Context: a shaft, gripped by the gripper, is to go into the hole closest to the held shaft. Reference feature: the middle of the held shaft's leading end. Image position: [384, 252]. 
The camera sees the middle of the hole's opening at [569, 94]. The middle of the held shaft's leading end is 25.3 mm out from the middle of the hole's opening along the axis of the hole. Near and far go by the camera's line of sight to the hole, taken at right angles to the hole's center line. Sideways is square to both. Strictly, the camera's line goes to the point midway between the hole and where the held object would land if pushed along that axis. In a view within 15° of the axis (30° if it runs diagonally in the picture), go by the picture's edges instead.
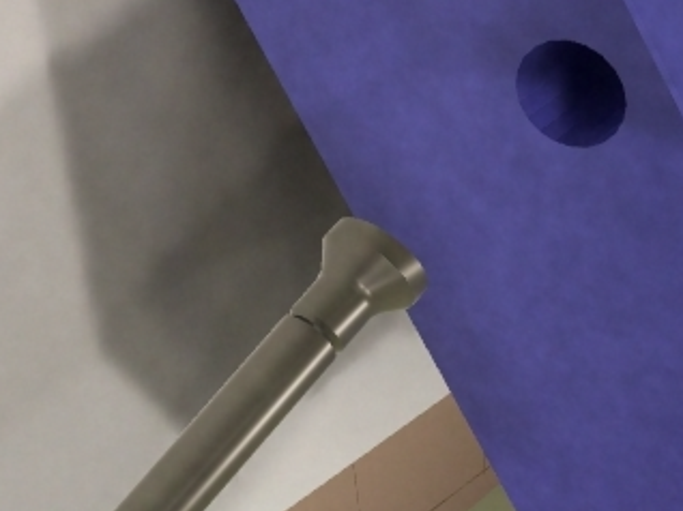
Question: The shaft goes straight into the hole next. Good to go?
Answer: Not yet. Tilt the shaft's back end 11 degrees toward the top of the picture and 15 degrees nearer to the camera, pivoting on its leading end. Move the shaft 1.4 mm toward the top of the picture and 5.0 mm nearer to the camera. Then guide it straight in.
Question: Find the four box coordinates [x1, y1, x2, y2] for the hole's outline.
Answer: [516, 39, 625, 147]
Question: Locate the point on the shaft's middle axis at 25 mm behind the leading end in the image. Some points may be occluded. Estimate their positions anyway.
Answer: [210, 450]
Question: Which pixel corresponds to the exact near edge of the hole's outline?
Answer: [610, 63]
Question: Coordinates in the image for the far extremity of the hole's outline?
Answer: [531, 123]
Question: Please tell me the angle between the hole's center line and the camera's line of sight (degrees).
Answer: 41 degrees
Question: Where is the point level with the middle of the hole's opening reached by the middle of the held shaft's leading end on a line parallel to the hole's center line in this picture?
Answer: [545, 130]
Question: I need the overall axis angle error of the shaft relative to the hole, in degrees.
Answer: 19 degrees
